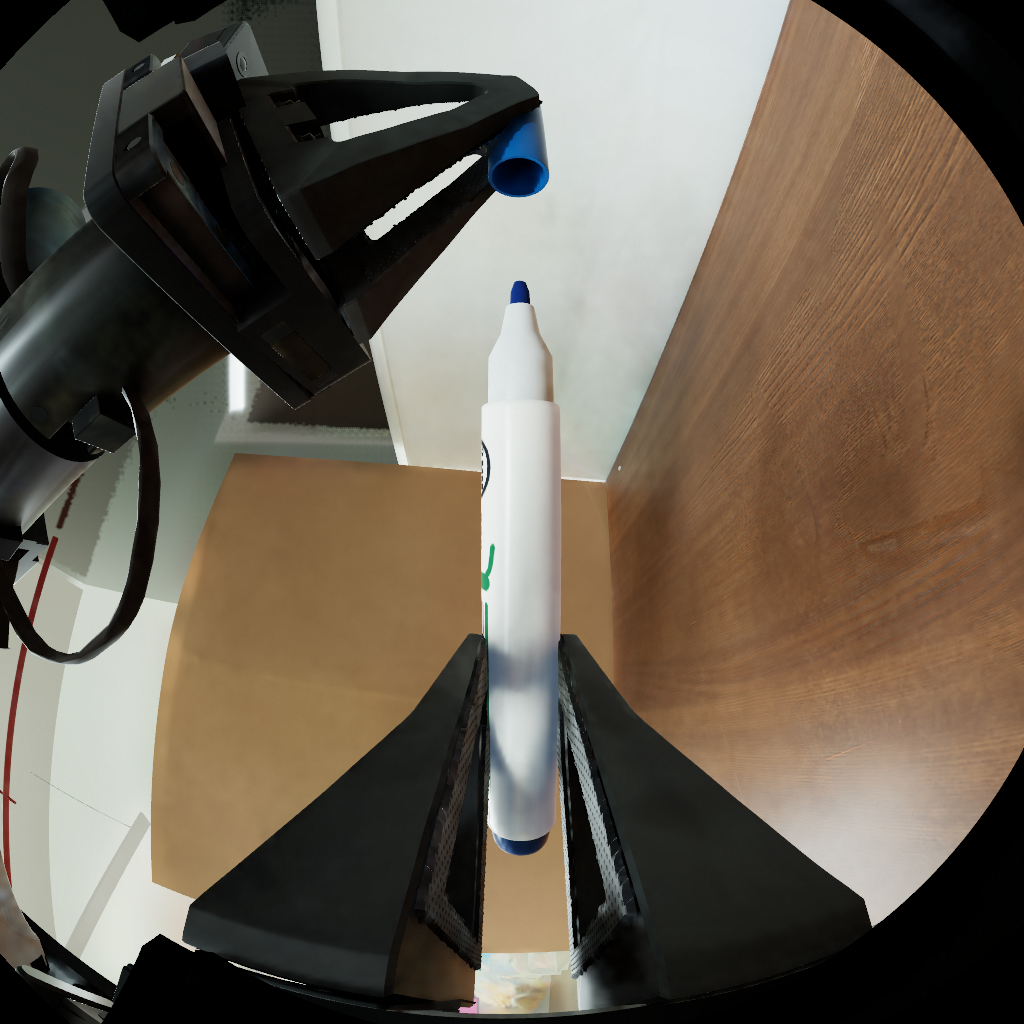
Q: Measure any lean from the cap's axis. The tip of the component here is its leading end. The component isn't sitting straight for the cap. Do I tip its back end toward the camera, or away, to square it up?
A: Toward
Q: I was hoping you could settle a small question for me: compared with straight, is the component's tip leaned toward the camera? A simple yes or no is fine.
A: Yes
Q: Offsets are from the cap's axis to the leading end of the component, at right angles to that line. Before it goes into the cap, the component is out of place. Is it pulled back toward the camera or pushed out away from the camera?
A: Pulled back
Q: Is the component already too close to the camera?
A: Yes
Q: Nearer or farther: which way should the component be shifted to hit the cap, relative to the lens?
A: Farther
